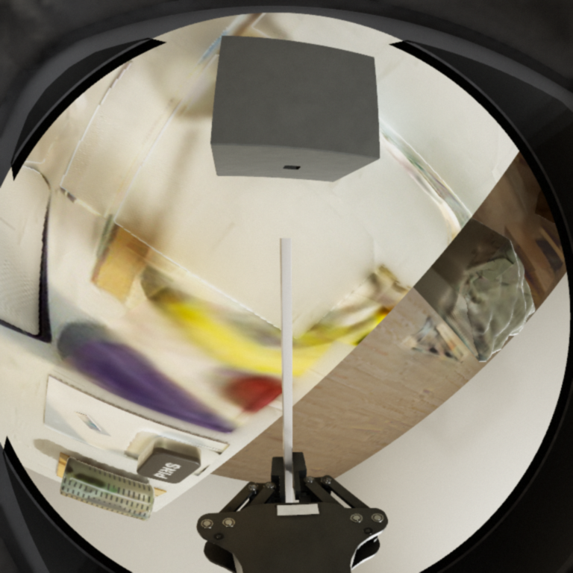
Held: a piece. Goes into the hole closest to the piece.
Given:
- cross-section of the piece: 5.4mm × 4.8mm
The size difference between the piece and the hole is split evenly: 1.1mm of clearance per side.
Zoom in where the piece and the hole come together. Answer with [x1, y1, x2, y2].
[230, 140, 400, 310]
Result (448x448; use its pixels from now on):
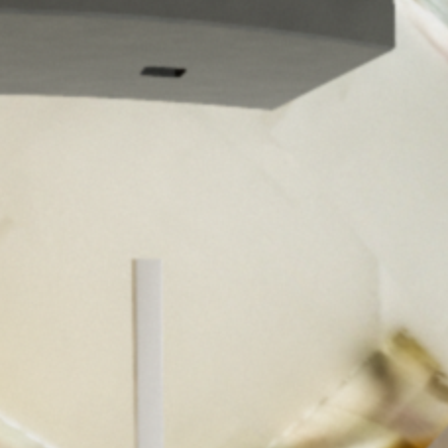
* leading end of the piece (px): (146, 258)
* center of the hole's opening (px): (163, 72)
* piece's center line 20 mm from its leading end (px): (147, 364)
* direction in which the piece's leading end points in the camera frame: [-0.01, -0.99, -0.16]
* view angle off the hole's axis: 76°
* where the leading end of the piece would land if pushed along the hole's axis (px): (151, 81)

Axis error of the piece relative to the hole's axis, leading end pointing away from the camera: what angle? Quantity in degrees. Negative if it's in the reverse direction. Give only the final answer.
0

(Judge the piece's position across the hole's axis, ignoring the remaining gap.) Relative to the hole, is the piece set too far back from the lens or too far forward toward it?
Too far back from the lens, 7 mm.

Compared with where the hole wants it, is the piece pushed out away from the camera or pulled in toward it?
Pushed out

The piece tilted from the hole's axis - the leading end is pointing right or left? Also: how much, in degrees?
2° left

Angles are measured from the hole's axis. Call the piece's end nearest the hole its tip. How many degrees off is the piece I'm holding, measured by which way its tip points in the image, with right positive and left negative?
-2°

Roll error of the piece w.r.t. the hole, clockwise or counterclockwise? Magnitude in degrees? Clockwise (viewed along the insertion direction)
Can't tell exactly from this view: somewhere between 22° clockwise and 10° counterclockwise. I'd look again from closer, or from another side.

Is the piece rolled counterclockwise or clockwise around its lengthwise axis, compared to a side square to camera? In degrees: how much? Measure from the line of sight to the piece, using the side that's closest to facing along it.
Hard to tell from this view: somewhere between 29° clockwise and 4° counterclockwise. I'd look again from closer, or from another side.
